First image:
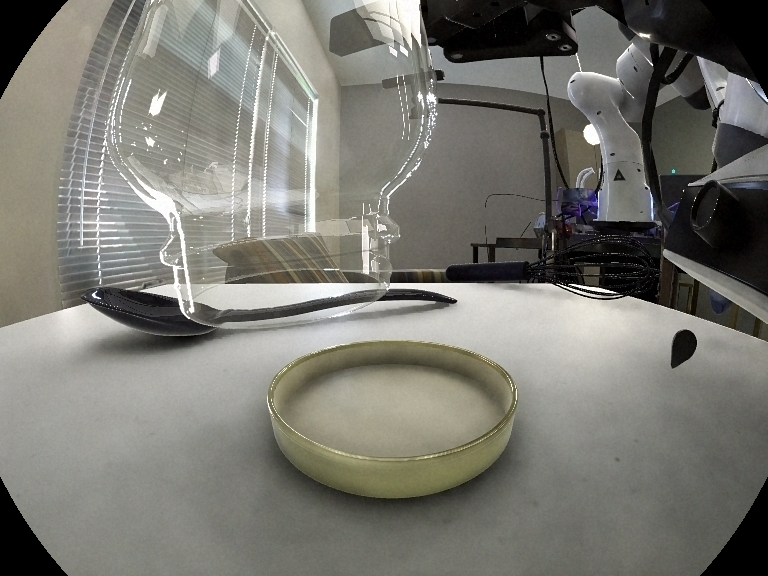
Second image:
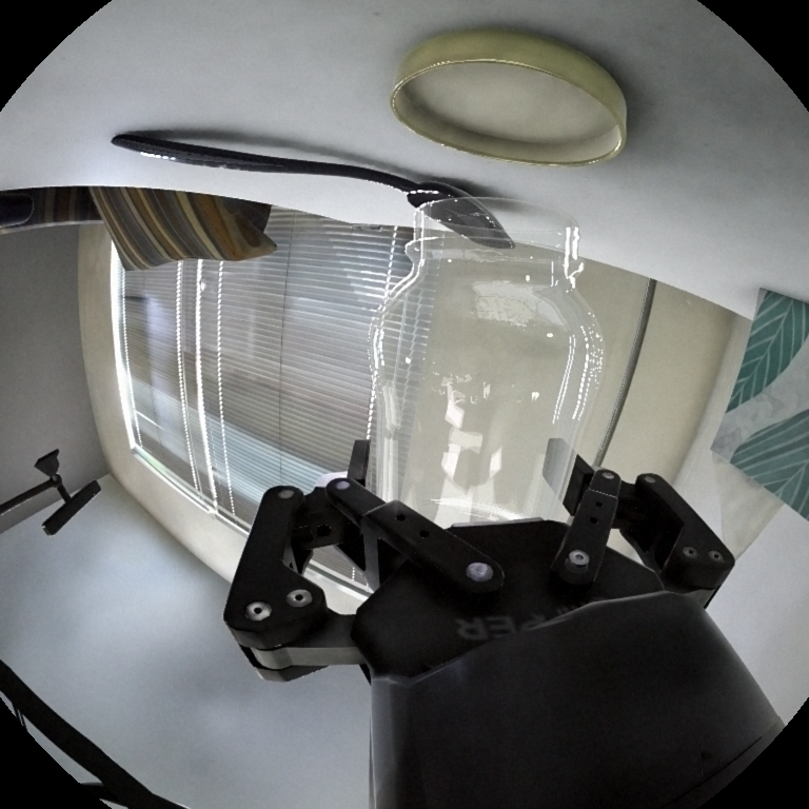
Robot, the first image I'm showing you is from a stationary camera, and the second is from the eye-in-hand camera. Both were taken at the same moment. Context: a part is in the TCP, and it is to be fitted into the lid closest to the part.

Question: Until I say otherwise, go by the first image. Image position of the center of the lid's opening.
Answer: [392, 379]
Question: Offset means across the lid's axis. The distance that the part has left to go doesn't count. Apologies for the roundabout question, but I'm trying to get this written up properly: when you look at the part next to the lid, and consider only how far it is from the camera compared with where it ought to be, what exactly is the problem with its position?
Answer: It's too far from the camera
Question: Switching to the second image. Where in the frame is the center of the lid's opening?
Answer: [507, 124]
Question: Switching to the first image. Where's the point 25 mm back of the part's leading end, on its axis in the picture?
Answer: [277, 198]
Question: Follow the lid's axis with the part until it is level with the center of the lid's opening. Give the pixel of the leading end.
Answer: [291, 367]
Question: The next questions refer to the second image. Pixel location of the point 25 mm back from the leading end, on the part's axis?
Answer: [493, 283]
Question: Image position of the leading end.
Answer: [497, 216]
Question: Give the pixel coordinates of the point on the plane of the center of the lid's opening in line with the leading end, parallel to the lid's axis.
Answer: [505, 159]
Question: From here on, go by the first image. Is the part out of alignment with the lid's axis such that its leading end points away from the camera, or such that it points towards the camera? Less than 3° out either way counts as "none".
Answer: Away
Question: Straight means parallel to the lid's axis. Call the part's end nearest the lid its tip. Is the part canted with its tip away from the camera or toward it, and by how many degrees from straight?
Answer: Tip away from the camera, 6°
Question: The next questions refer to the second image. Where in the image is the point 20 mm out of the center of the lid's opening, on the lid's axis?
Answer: [499, 185]
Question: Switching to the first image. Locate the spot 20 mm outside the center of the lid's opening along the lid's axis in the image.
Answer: [392, 306]
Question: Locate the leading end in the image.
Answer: [284, 290]
